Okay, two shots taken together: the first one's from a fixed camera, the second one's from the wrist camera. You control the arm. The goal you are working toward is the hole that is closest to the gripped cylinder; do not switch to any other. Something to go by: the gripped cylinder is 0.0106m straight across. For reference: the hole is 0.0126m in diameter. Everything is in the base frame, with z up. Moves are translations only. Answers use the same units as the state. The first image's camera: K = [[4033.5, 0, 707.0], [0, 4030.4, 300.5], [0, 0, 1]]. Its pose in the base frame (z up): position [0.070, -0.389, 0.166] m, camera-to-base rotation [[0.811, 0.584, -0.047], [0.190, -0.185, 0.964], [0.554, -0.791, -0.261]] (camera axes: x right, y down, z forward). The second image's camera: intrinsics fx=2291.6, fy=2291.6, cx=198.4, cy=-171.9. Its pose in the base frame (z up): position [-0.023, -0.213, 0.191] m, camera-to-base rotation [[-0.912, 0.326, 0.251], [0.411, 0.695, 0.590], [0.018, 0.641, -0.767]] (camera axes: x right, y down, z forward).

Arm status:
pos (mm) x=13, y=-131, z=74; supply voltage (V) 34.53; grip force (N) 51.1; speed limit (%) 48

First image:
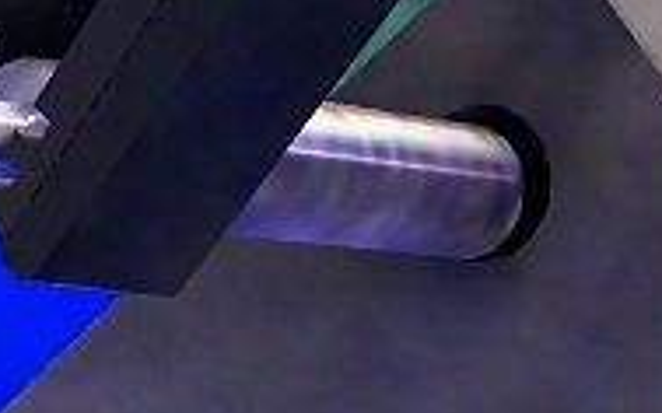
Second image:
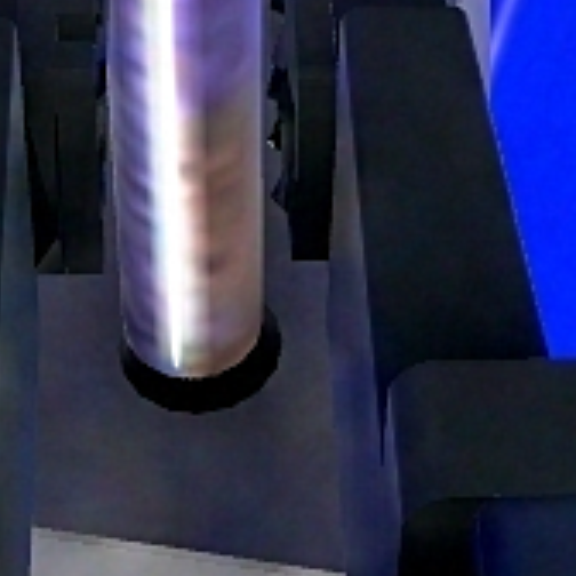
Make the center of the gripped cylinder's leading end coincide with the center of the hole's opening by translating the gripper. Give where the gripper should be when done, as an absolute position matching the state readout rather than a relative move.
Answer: x=13, y=-129, z=75
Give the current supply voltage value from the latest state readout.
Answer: 34.53 V
